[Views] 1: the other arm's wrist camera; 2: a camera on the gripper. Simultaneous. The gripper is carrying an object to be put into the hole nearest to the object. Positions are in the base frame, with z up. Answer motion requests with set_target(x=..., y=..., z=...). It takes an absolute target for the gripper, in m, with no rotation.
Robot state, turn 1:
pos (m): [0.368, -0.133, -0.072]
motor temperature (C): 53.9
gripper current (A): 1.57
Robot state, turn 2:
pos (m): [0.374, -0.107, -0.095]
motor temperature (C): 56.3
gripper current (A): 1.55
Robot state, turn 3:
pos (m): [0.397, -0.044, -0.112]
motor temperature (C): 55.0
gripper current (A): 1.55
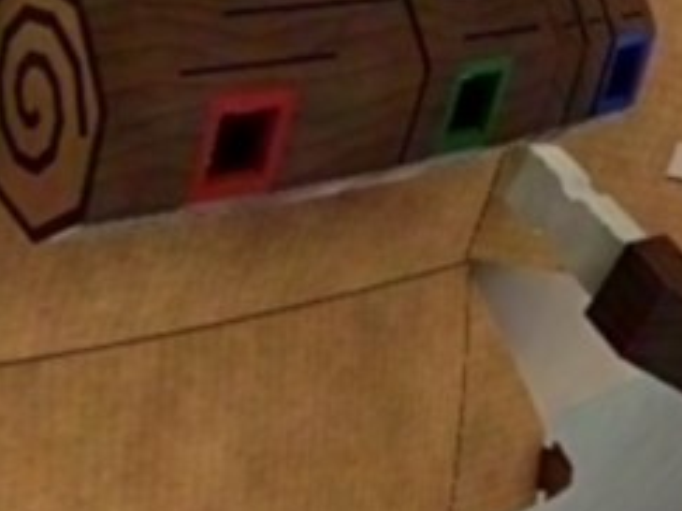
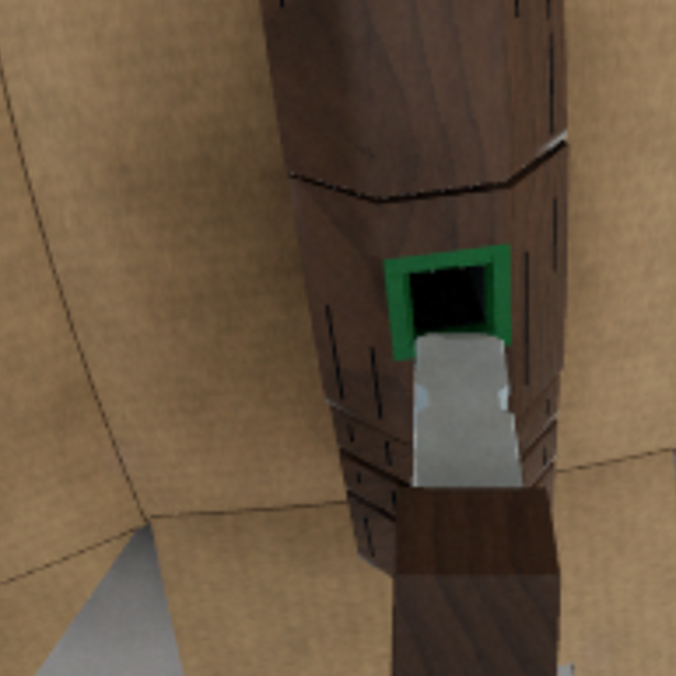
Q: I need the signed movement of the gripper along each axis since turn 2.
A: [0.023, 0.063, -0.017]

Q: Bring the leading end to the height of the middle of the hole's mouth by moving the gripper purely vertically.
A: set_target(x=0.397, y=-0.044, z=-0.132)
